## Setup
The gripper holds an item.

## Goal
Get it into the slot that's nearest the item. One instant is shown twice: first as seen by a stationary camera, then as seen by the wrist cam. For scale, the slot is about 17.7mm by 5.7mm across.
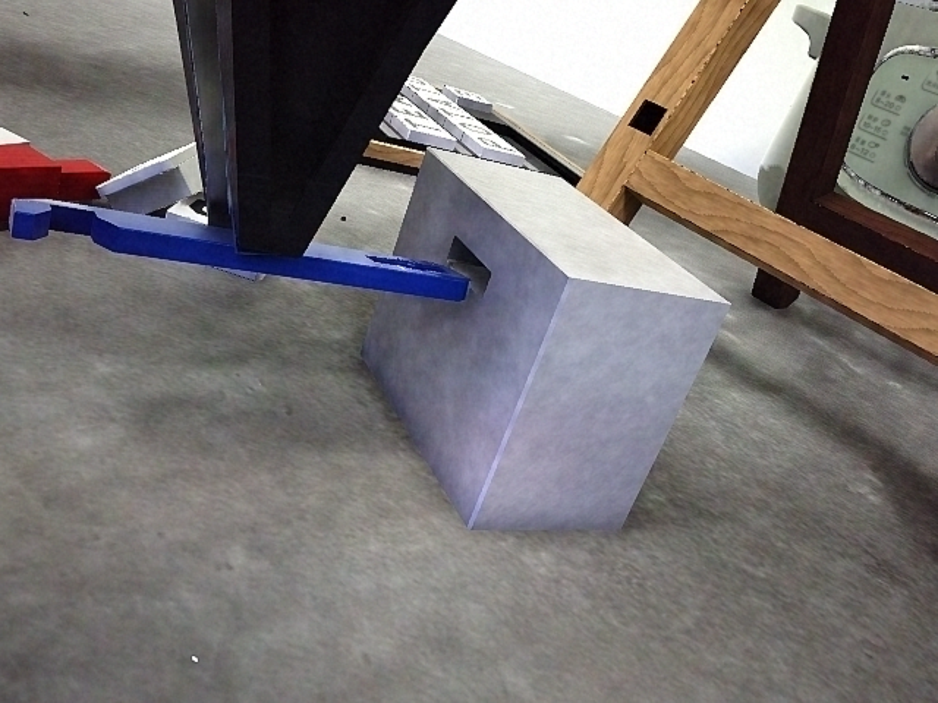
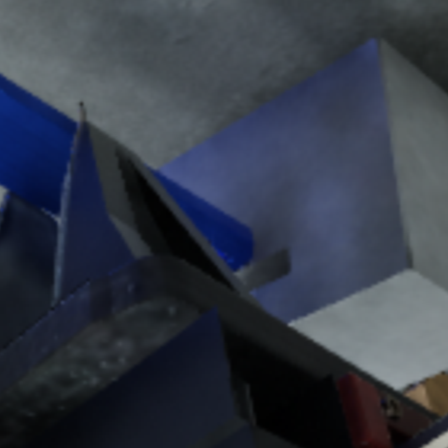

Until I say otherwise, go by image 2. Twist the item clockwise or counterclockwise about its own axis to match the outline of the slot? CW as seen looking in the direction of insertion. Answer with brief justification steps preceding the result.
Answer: Across its leading end, its midline runs from (206, 283) to (257, 246)
Matched to the slot, that would run from (206, 278) to (258, 252)
So it's rolled about 12° counterclockwise
Answer: clockwise
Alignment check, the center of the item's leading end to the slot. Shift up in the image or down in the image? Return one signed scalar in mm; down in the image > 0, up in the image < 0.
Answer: 0.0
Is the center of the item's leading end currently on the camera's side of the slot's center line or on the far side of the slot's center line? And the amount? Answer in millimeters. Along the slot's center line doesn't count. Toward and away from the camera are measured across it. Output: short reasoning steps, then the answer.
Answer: Image 2: leading end at (231, 265), slot at (252, 277)
Image 1: leading end at (457, 283), slot at (468, 266)
Let g be the gap along the axis, d the offset away from image 2's camera, and s the offset downward in image 2
s ≈ 0.0 mm
In image 2 it looks 4.5 mm out along the axis: 0.76 g + 0.65 d = 4.5
In image 1 it looks 1.4 mm out along the axis: 0.87 g - 0.22 d - 0.44 s = 1.4
Solving: g = 2.6 mm, d = 3.9 mm
Answer: far side, 3.9 mm
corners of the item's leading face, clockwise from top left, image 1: (445, 265), (475, 281), (470, 301), (441, 284)
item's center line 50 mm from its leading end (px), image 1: (193, 242)
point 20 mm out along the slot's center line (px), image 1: (374, 251)
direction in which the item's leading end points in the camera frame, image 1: [0.86, 0.10, 0.50]
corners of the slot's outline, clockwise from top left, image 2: (217, 281), (289, 245), (290, 272), (217, 307)
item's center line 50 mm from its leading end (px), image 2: (17, 142)
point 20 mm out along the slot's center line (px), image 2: (174, 234)
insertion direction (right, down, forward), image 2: [0.70, 0.48, 0.54]
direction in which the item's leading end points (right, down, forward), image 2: [0.69, 0.48, 0.54]
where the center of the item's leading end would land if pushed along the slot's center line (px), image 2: (241, 270)
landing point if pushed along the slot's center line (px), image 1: (469, 284)
